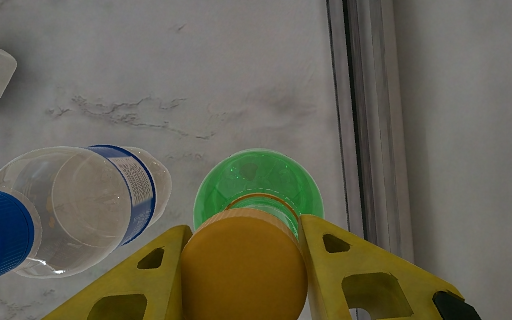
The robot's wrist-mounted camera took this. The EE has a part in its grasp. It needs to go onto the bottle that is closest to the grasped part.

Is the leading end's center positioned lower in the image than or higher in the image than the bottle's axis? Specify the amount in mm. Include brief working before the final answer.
Leading end at (243, 268), bottle at (258, 247)
Gap along the axis ≈ 22.0 mm
Pushed straight on, it lands at (246, 245)
Its miss has a component of 1.3 px toward the top of the picture
Scale that way ≈ 3.26 px/mm
Offset = 1.3 / 3.26 = 0.4 mm
Answer: 0.4 mm higher
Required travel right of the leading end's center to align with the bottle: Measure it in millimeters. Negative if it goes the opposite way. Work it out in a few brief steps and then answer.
Leading end at (243, 268), bottle at (258, 247)
Gap along the axis ≈ 22.0 mm
Pushed straight on, it lands at (246, 245)
Its miss has a component of 12.4 px left
Scale that way ≈ 3.28 px/mm
Offset = 12.4 / 3.28 = 3.8 mm
Answer: +3.8
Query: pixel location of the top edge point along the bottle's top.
(258, 206)
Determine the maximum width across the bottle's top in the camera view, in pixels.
82
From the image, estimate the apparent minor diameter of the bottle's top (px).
80
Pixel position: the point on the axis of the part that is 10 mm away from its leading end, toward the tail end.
(241, 281)
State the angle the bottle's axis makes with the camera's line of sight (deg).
14
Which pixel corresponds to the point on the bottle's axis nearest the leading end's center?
(258, 269)
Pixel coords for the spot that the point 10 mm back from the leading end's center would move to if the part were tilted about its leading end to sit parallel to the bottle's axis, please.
(242, 281)
